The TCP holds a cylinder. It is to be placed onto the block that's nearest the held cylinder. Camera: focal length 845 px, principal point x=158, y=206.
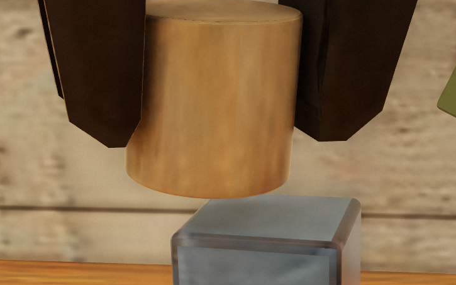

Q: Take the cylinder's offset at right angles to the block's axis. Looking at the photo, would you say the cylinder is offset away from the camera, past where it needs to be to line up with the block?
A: No

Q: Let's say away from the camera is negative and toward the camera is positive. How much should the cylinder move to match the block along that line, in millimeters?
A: -4.9 mm

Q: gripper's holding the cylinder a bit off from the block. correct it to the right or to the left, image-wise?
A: to the right

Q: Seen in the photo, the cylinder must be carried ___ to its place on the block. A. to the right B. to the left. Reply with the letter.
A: A

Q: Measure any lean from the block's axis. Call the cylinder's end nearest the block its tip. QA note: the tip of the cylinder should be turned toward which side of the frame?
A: Right

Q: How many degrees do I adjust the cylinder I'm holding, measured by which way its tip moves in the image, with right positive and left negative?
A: 5°

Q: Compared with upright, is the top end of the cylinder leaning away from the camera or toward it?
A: toward

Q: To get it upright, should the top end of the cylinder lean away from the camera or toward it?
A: away
